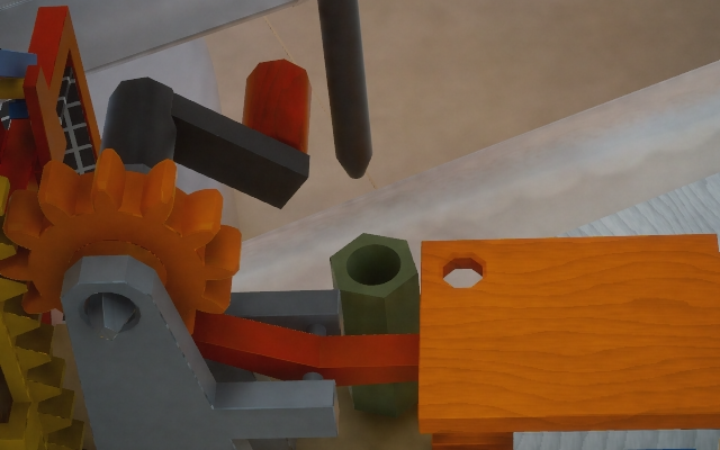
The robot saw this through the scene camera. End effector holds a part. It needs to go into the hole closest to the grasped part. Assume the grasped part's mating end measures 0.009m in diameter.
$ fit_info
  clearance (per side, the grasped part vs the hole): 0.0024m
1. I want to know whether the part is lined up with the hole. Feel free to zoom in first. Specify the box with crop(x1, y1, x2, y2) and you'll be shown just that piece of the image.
crop(200, 90, 520, 410)
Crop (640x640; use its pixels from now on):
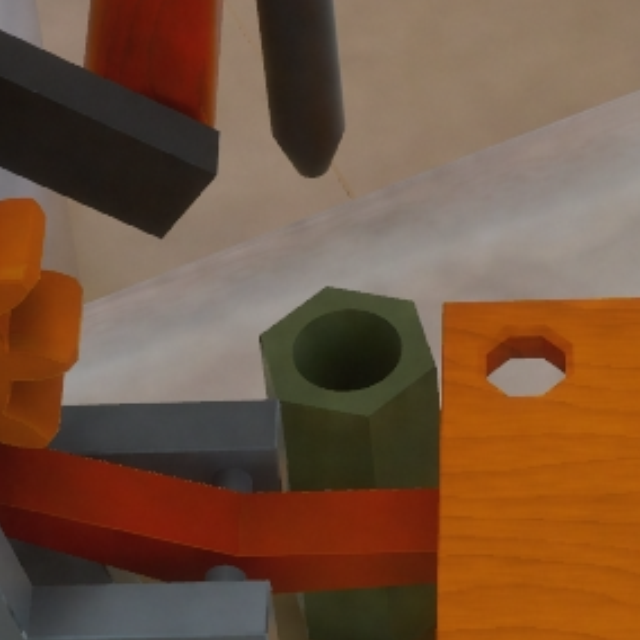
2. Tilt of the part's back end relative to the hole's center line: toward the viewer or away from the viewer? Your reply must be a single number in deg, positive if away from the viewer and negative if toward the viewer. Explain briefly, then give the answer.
If it were straight, the part would be seen about 45° from end-on
It's seen about 45° from end-on
Its back end leans 45 - 45 = 0°
So: 0
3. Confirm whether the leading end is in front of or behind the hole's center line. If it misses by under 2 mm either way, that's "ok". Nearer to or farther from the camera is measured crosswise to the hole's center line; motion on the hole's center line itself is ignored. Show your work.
Leading end at (313, 167), hole at (347, 350)
Gap along the axis ≈ 28.6 mm
Pushed straight in, it lands at (330, 326)
Its miss has a component of 25.1 px away from the viewer
Scale that way ≈ 5.85 px/mm
Offset = 25.1 / 5.85 = 4.3 mm
So: behind
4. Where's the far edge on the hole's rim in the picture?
(342, 309)
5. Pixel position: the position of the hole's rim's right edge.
(402, 344)
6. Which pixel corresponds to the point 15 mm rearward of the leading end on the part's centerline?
(303, 77)
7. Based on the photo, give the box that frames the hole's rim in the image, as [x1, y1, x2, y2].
[292, 309, 402, 391]
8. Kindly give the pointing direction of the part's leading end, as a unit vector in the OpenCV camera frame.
[0.07, 0.69, 0.72]
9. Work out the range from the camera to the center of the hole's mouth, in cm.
45.9 cm
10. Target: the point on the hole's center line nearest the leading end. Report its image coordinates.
(330, 190)
